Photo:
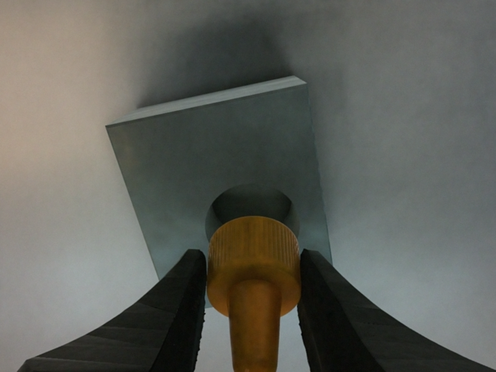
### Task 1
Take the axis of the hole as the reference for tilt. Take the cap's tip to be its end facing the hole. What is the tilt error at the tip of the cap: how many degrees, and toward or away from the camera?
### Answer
15° toward the camera
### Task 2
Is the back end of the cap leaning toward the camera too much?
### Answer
No
